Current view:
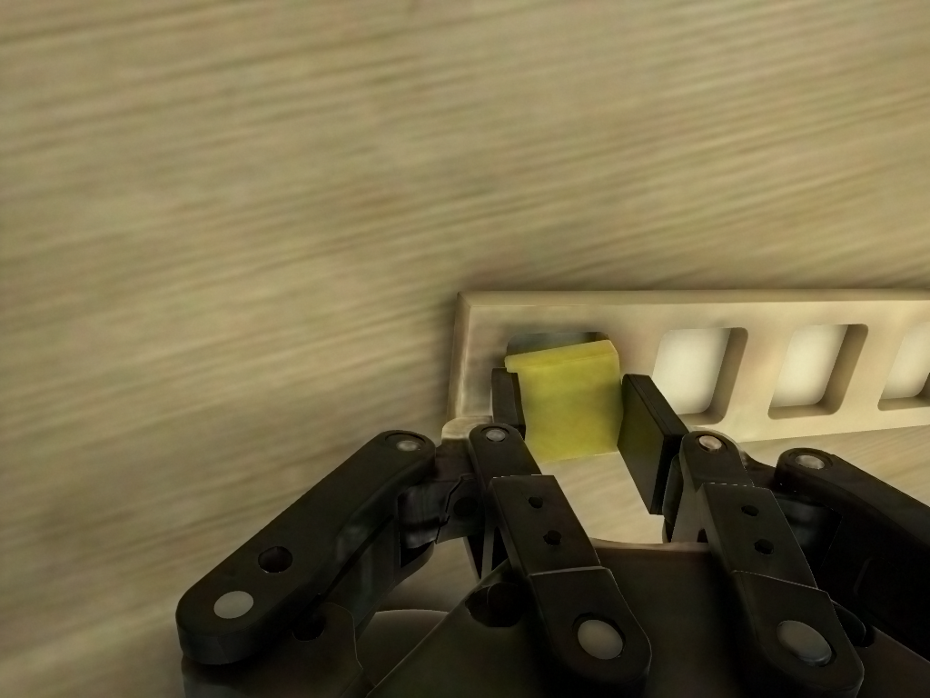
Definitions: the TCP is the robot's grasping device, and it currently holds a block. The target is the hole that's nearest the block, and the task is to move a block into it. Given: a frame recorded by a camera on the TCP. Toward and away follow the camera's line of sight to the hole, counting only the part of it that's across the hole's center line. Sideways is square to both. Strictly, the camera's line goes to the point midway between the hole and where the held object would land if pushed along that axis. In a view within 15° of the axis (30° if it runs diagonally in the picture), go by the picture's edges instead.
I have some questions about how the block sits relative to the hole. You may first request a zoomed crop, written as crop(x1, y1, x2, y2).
crop(440, 260, 690, 510)
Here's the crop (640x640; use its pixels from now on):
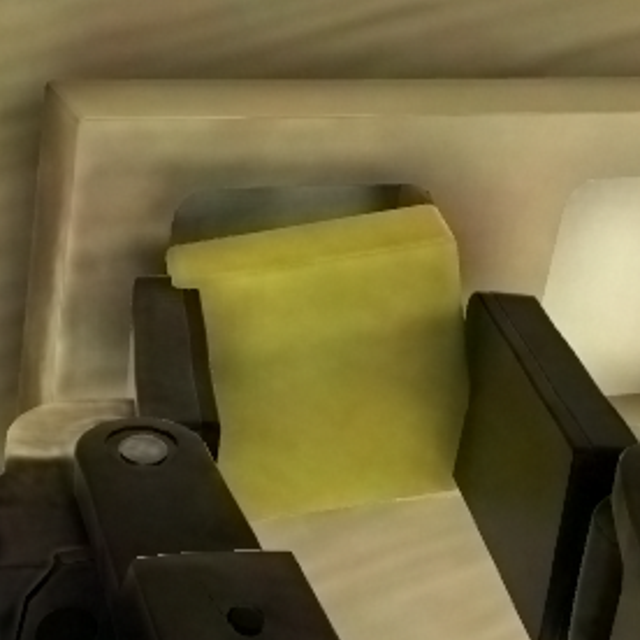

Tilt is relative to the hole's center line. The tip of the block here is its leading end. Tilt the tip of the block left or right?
Left

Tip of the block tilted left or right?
Right

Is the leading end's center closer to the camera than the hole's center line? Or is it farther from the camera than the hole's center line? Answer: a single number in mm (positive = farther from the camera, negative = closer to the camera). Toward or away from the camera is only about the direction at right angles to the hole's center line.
-1.4

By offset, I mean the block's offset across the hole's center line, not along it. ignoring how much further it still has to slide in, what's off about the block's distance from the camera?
it's too close

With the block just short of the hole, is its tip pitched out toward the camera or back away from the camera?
Back away from the camera

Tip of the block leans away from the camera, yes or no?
Yes

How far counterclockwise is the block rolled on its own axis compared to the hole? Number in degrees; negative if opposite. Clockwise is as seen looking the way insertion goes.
+16

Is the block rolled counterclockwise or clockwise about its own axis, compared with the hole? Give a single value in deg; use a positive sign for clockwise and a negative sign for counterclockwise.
-16

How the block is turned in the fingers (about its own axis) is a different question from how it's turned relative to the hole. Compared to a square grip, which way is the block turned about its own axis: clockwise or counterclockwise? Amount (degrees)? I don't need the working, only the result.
counterclockwise, 13°
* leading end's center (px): (315, 345)
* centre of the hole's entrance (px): (289, 327)
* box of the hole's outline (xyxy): [140, 183, 441, 467]
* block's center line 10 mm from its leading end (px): (328, 386)
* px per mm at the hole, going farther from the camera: 6.7
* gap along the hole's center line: 7.8 mm
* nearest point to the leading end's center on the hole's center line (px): (316, 357)
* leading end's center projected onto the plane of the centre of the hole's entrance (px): (288, 315)
